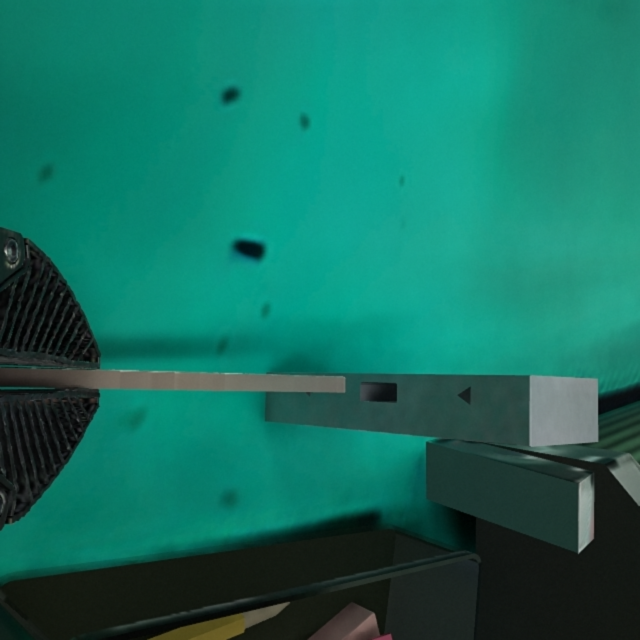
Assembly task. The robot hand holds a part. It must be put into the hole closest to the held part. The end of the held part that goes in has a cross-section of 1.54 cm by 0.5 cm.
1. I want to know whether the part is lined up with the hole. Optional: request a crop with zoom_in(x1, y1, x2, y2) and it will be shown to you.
zoom_in(220, 240, 510, 530)
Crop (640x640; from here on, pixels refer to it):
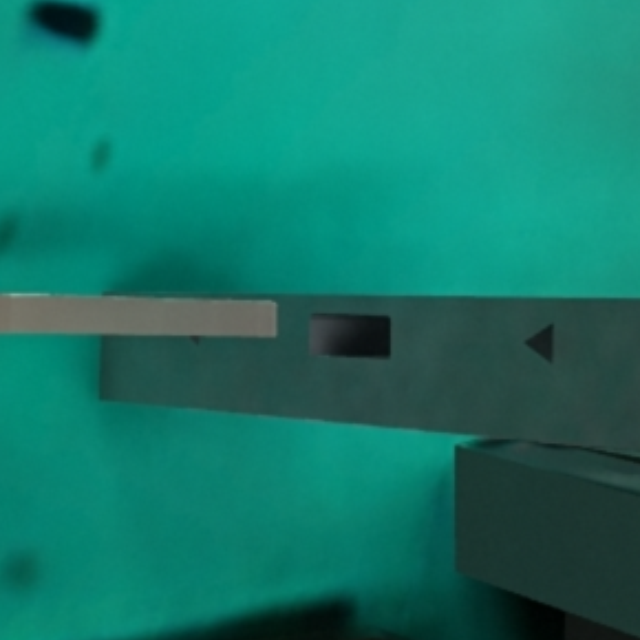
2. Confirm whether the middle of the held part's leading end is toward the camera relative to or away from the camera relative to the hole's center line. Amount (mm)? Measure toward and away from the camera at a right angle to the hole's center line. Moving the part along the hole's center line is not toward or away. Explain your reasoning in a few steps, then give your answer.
Leading end at (254, 318), hole at (349, 335)
Gap along the axis ≈ 23.1 mm
Pushed straight in, it lands at (361, 321)
Its miss has a component of 12.3 px toward the camera
Scale that way ≈ 4.78 px/mm
Offset = 12.3 / 4.78 = 2.6 mm
So: 2.6 mm toward
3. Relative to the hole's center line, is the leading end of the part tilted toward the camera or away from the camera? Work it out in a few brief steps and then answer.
If it were straight, the part would be seen about 46° from end-on
It's seen about 60° from end-on
Its tail end leans 60 - 46 = 14° away from the camera, so its leading end points toward the camera
So: toward
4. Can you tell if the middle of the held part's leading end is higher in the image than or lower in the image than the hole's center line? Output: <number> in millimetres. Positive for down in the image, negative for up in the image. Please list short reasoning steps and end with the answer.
Leading end at (254, 318), hole at (349, 335)
Gap along the axis ≈ 23.1 mm
Pushed straight in, it lands at (361, 321)
Its miss has a component of 14.8 px up in the image
Scale that way ≈ 6.48 px/mm
Offset = 14.8 / 6.48 = 2.3 mm
So: -2.3
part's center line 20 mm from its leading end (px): (128, 315)
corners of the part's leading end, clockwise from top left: (229, 300), (280, 301), (280, 336), (228, 334)
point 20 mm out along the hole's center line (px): (256, 334)
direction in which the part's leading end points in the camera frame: [0.88, 0.06, 0.47]
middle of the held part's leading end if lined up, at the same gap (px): (241, 333)
